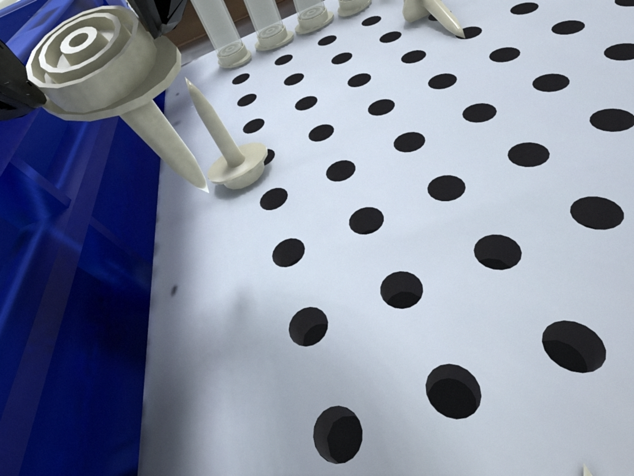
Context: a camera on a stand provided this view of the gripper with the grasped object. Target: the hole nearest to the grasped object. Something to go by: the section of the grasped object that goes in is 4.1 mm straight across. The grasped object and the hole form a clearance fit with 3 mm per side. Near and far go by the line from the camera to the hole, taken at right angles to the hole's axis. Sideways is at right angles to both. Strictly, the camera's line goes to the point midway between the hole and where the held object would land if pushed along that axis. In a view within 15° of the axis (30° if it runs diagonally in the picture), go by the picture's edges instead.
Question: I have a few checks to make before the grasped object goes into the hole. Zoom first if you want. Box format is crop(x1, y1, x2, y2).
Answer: crop(70, 0, 390, 320)
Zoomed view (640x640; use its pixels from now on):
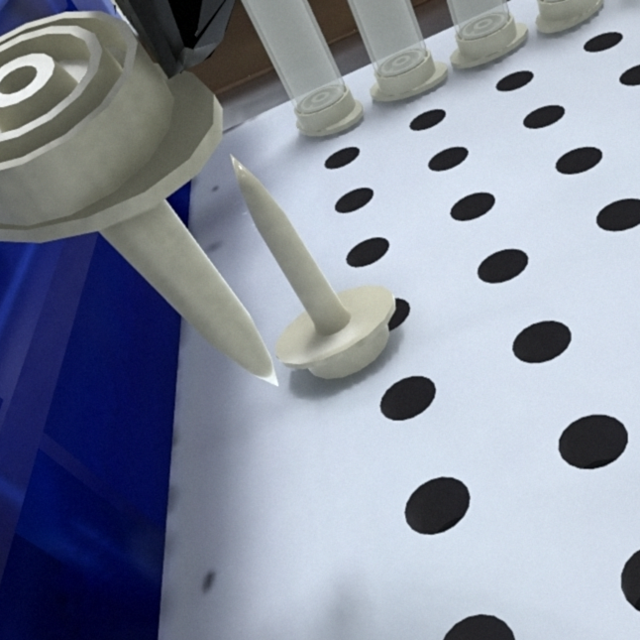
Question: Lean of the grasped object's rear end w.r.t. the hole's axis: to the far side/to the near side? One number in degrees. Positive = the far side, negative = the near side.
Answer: -13
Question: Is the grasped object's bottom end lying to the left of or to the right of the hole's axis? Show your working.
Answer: Lower end at x=278, y=386, hole at x=437, y=504
Gap along the axis ≈ 28.2 mm
Pushed straight in, it lands at x=377, y=515
Its miss has a component of 55.2 px left
Scale that way ≈ 6.8 px/mm
Offset = 55.2 / 6.8 = 8.1 mm
=> Left
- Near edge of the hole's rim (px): x=453, y=527
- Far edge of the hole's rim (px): x=421, y=484
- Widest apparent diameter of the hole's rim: 70 px
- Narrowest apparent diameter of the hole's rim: 53 px
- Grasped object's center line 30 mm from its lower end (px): x=104, y=181
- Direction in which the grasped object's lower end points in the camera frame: [0.18, 0.43, 0.89]
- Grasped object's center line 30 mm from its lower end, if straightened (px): x=94, y=145
